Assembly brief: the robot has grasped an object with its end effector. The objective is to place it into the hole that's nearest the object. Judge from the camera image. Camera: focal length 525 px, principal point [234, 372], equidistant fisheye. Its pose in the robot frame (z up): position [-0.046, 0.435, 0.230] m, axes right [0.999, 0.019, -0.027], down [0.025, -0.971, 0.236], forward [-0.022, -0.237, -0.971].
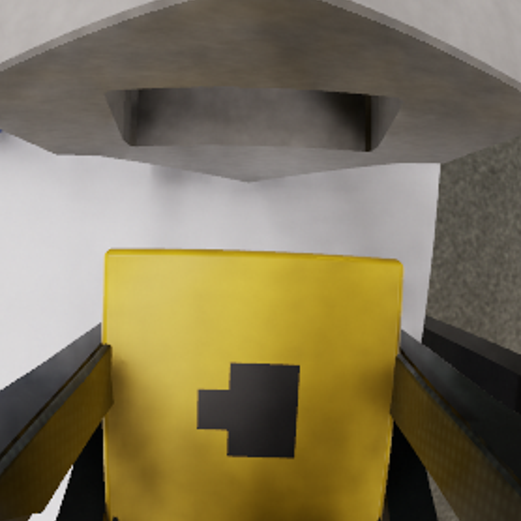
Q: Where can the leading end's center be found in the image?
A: [252, 258]
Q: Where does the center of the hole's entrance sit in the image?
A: [252, 122]
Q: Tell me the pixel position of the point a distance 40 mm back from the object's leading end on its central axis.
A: [244, 469]
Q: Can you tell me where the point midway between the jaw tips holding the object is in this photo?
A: [248, 349]
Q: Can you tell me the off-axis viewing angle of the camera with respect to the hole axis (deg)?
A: 76.4°
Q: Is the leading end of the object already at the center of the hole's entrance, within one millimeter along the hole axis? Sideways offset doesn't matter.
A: No
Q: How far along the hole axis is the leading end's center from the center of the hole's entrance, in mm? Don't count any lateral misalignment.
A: 25.7 mm
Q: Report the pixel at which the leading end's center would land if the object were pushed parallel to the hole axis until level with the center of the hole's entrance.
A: [254, 120]
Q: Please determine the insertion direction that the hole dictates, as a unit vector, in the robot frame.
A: [0.00, 1.00, 0.00]
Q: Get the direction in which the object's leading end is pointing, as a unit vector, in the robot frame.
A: [0.01, 1.00, -0.07]
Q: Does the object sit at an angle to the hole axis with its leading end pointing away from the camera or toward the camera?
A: Away
